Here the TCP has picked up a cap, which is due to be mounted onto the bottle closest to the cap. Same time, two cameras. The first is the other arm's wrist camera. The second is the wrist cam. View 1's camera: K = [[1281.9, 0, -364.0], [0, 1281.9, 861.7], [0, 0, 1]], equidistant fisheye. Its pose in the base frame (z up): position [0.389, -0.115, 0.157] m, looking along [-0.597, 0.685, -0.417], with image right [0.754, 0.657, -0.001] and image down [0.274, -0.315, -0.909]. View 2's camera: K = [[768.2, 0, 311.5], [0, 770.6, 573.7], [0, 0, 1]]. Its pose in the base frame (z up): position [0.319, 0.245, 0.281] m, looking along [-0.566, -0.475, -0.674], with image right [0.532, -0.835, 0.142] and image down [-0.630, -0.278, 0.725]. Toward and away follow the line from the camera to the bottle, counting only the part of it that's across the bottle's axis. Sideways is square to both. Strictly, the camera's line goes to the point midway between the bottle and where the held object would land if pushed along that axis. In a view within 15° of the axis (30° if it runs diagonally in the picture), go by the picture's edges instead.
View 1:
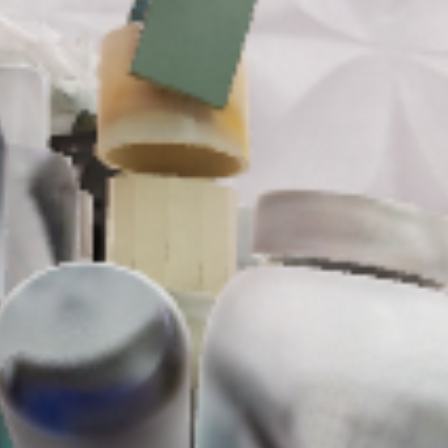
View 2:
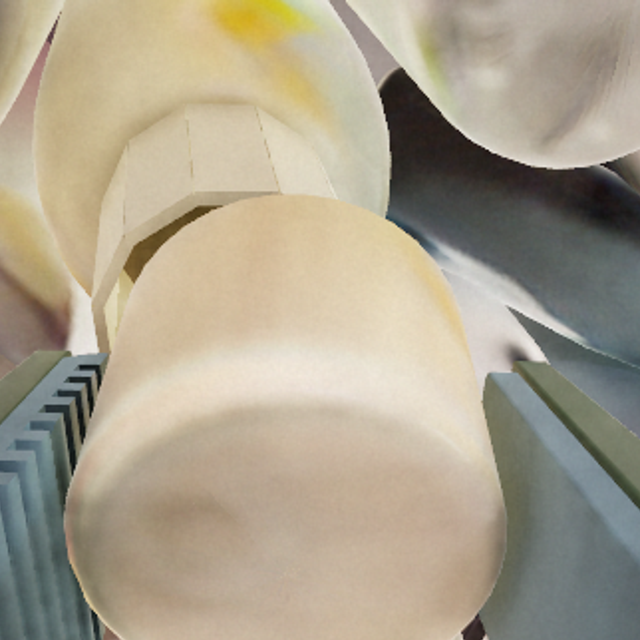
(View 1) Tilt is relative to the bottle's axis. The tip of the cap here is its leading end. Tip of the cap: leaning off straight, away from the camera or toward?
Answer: Toward

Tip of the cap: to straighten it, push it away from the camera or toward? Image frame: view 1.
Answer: Away

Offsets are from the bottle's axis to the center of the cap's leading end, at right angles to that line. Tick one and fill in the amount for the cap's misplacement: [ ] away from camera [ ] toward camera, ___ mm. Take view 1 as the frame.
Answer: Toward camera, 6 mm

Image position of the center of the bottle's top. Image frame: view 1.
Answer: (173, 184)

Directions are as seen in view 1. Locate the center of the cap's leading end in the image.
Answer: (173, 161)

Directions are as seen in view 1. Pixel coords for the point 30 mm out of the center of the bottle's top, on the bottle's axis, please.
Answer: (175, 74)

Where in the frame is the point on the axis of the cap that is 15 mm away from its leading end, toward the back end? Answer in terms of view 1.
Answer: (173, 107)

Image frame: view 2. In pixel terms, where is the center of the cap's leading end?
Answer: (293, 371)

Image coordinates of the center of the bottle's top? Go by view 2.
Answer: (239, 338)

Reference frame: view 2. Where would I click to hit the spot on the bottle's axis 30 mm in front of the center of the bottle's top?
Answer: (264, 507)

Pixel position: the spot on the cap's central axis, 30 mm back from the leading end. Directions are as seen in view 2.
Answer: (293, 555)

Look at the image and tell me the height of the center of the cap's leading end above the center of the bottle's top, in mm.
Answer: 5 mm

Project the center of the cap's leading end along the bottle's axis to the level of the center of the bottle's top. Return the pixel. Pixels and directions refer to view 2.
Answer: (288, 347)

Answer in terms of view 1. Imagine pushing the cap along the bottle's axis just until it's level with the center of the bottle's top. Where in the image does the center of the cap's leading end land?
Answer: (173, 181)
